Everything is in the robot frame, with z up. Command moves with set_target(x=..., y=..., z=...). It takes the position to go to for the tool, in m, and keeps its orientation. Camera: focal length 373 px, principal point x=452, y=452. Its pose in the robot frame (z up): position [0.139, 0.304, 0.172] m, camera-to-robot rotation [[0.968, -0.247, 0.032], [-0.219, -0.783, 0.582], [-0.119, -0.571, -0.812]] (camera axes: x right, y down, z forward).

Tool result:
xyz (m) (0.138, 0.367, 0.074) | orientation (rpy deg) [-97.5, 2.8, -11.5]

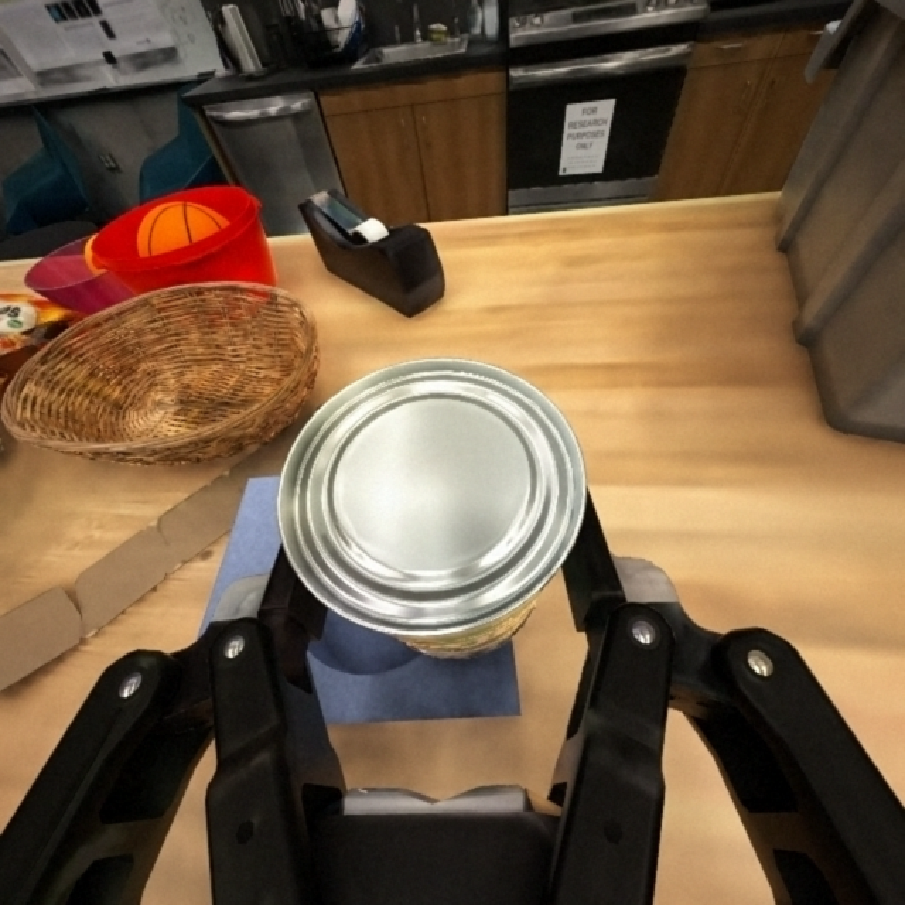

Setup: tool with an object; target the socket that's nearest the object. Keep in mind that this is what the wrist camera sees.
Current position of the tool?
(0.138, 0.367, 0.074)
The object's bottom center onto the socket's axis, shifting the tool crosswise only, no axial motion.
set_target(x=0.105, y=0.373, z=0.074)
